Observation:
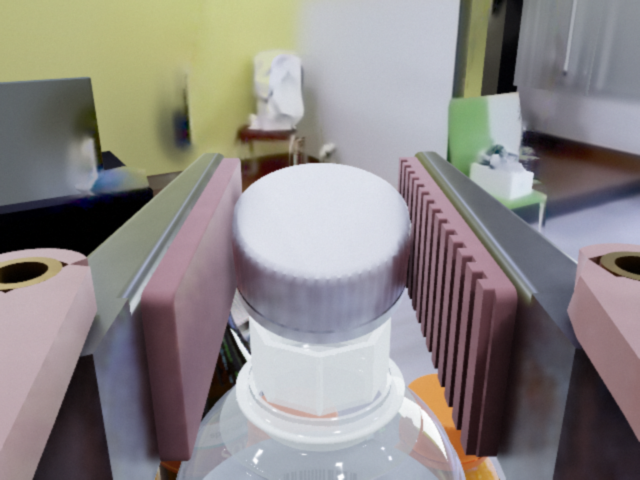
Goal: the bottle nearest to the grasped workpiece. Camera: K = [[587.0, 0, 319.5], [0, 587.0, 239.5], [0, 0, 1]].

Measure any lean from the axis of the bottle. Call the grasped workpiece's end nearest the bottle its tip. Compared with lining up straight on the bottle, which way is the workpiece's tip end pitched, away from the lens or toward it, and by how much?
Away from the lens, 20°
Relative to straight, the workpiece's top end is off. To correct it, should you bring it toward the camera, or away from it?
away
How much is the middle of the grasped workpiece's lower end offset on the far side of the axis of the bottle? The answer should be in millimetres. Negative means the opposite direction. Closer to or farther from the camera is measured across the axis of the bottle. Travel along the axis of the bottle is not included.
4.2
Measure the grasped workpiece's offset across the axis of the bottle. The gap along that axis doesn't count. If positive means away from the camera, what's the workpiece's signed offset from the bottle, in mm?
+4.2 mm
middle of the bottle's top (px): (319, 317)
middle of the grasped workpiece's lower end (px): (320, 276)
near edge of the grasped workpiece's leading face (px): (321, 344)
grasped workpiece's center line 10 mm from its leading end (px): (321, 235)
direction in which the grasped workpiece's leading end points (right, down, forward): [0.00, 0.73, 0.68]
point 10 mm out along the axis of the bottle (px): (319, 266)
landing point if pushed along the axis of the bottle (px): (321, 305)
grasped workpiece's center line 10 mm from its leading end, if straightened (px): (320, 224)
